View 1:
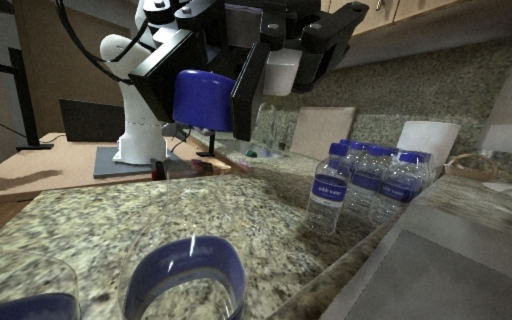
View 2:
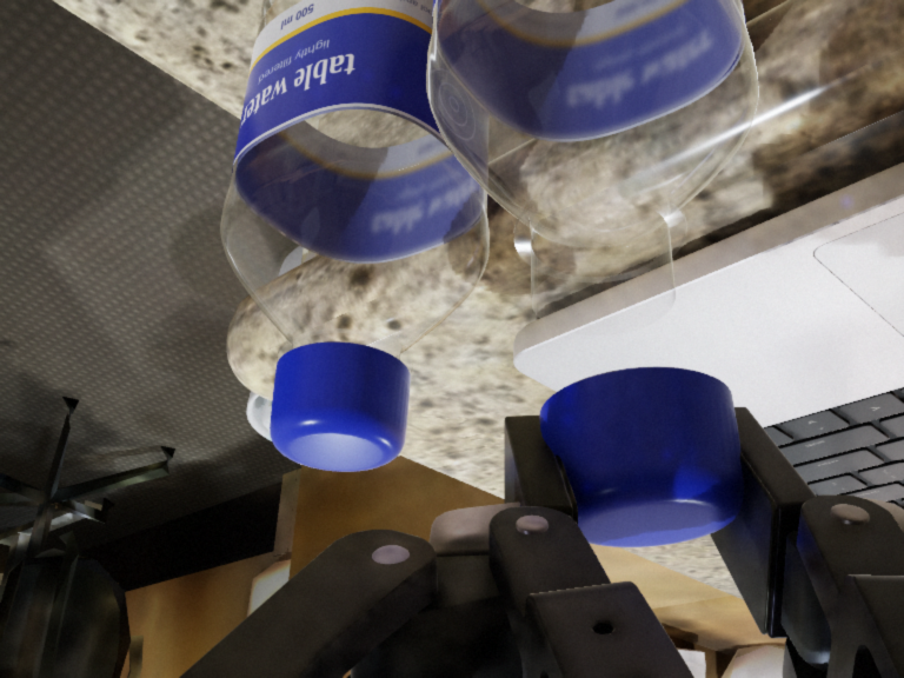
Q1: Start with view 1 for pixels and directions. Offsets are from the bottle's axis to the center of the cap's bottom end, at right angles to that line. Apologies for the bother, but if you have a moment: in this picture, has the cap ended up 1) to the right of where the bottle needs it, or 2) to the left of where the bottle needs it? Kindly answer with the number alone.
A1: 1

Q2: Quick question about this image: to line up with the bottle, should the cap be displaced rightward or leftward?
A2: It should be displaced leftward.

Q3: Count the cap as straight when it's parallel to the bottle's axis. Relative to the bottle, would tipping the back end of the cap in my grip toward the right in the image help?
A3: No

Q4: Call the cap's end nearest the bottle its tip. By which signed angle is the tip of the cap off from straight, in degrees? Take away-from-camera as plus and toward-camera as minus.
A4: +2°

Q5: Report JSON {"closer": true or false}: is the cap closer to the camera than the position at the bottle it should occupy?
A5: {"closer": false}

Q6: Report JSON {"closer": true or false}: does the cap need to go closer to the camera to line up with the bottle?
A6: {"closer": true}
